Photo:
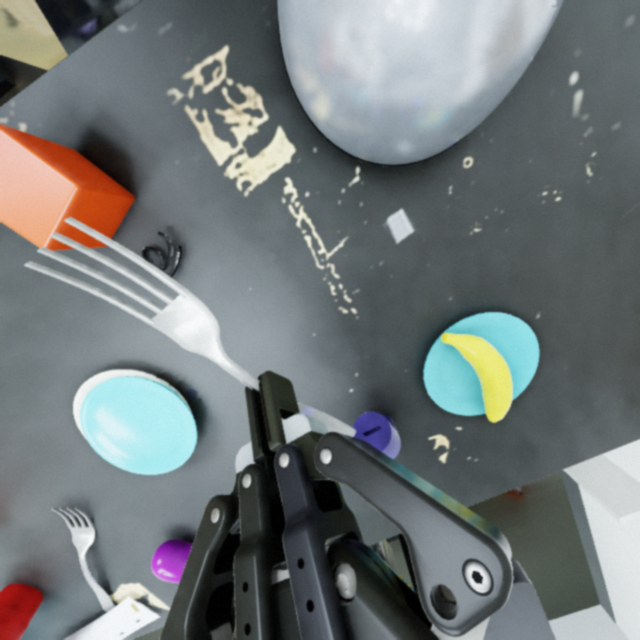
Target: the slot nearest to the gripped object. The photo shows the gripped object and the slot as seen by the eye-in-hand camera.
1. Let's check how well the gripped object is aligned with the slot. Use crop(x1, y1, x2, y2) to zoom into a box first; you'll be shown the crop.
crop(280, 370, 400, 490)
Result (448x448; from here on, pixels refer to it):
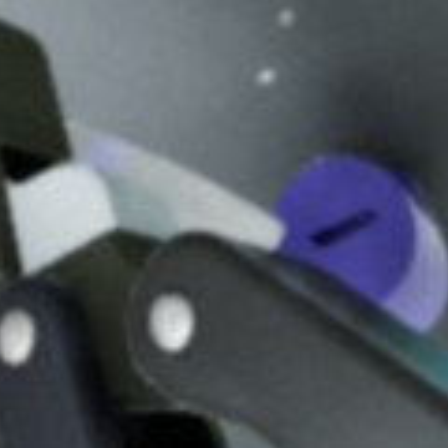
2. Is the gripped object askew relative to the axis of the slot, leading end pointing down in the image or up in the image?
down
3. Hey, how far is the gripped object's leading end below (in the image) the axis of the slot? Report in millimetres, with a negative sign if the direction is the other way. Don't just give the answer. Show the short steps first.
Leading end at [261, 251], slot at [339, 230]
Gap along the axis ≈ 19.4 mm
Pushed straight in, it lands at [292, 273]
Its miss has a component of 36.9 px down in the image
Scale that way ≈ 5.13 px/mm
Offset = 36.9 / 5.13 = 7.2 mm
Answer: 7.2
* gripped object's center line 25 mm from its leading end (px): [191, 208]
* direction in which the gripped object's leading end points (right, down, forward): [0.57, 0.57, 0.59]
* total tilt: 11°
